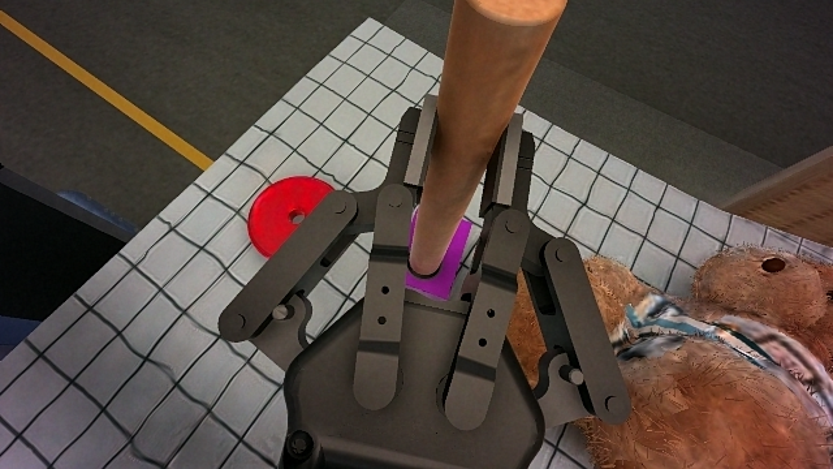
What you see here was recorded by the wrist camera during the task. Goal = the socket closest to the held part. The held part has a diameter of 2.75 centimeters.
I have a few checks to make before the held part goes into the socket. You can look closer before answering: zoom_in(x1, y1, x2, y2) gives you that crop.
zoom_in(350, 200, 490, 340)
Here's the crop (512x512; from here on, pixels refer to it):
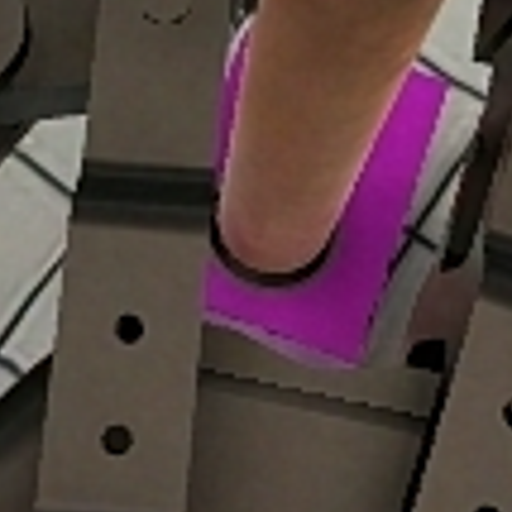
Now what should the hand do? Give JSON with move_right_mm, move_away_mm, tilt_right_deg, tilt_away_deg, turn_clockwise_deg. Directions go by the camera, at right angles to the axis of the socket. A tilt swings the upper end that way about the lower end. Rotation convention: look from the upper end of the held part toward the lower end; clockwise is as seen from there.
{"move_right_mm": 0.0, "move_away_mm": -0.4, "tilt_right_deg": -1, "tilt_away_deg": 0, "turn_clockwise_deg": 0}
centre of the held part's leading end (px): [273, 219]
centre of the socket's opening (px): [272, 224]
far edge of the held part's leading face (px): [288, 168]
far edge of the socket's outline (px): [288, 166]
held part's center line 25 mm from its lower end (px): [284, 187]
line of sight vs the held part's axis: 18 degrees
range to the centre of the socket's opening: 30.8 cm
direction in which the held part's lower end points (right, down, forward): [-0.07, 0.36, 0.93]
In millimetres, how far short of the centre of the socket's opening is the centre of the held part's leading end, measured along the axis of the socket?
Can't tell exactly at this size: about 0 to 27 mm. A closer look would settle it.
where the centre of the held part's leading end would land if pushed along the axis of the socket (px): [272, 223]
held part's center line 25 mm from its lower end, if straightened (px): [283, 186]
